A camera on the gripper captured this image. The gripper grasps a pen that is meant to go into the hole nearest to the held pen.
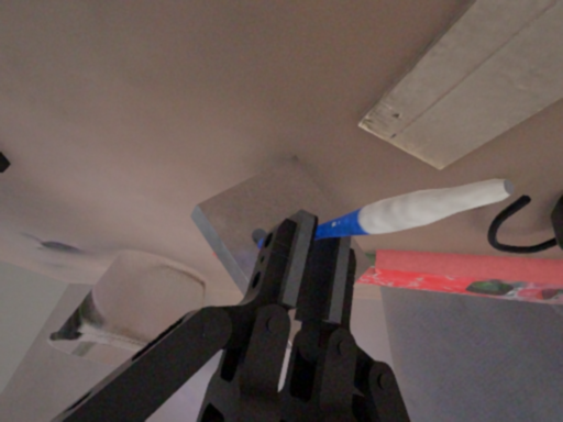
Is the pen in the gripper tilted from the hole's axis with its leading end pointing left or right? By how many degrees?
right, 3°

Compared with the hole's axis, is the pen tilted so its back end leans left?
yes

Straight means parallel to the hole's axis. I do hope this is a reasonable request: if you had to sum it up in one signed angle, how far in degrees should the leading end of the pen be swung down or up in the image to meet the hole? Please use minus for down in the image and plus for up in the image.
-11°

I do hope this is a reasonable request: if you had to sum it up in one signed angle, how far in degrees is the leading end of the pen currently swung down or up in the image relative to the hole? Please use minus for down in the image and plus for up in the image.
+11°

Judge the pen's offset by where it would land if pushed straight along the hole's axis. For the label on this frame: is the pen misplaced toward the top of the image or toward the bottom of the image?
Bottom

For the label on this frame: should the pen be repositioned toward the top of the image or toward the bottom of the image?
Top

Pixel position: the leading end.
(258, 246)

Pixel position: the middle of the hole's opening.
(259, 236)

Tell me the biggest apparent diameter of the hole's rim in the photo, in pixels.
17 px

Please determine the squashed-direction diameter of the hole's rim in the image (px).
15 px

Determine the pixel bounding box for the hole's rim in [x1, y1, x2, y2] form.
[251, 228, 267, 245]

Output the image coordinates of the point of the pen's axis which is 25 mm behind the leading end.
(271, 243)

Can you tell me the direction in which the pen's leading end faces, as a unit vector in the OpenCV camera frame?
[-0.39, 0.18, 0.90]

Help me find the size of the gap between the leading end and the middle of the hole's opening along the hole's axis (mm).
3 mm
